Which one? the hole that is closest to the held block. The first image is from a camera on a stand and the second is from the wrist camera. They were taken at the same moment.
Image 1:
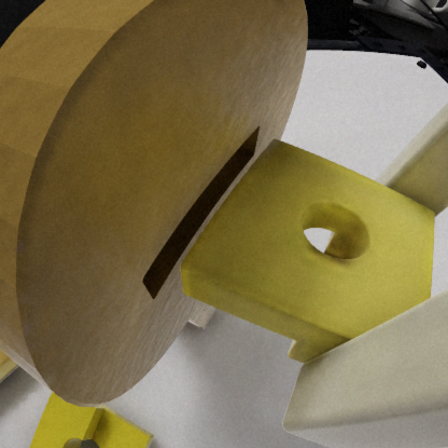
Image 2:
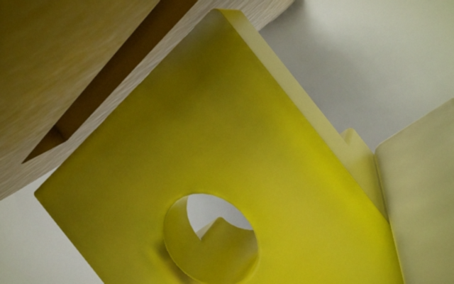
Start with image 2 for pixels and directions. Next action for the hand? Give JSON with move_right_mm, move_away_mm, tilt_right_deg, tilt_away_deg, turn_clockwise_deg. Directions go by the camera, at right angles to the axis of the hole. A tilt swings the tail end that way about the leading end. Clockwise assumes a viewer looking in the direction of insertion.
{"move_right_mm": -0.3, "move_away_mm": 2.6, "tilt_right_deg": -1, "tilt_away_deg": 4, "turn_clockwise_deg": -9}

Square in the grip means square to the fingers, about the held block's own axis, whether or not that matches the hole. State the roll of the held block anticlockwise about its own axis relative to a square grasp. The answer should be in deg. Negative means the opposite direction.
0

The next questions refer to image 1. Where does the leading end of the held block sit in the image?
(232, 201)

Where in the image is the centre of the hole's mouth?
(207, 201)

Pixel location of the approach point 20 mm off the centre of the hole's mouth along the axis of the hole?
(280, 236)

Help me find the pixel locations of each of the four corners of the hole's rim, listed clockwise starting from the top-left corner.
(260, 124), (254, 154), (153, 300), (141, 280)

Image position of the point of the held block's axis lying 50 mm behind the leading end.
(418, 283)

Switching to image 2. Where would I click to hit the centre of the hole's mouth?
(104, 86)

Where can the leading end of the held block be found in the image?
(124, 110)

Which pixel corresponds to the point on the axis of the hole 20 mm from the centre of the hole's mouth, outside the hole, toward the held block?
(174, 176)

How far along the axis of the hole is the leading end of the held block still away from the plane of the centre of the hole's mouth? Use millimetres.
6 mm

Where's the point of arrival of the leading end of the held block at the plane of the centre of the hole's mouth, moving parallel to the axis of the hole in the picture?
(103, 82)

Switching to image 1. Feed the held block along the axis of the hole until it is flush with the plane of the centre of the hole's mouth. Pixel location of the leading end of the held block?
(211, 192)
